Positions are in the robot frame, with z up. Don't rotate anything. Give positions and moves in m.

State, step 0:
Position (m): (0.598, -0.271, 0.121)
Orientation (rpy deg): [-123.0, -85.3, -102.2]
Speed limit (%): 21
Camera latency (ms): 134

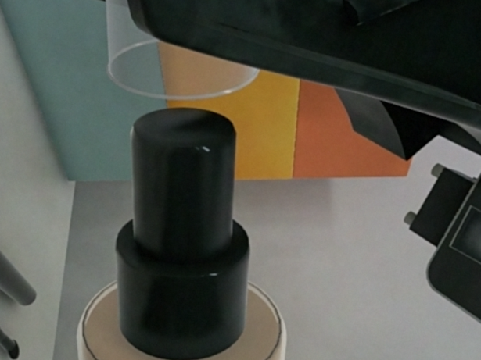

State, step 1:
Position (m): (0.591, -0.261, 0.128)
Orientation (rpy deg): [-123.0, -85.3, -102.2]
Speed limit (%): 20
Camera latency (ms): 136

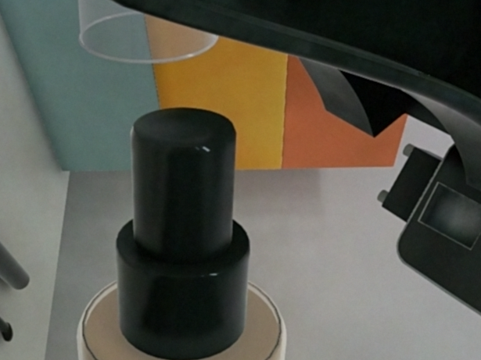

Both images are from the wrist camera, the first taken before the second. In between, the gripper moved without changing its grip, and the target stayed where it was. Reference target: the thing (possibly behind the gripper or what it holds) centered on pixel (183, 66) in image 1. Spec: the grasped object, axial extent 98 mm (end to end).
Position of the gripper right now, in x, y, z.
(0.591, -0.261, 0.128)
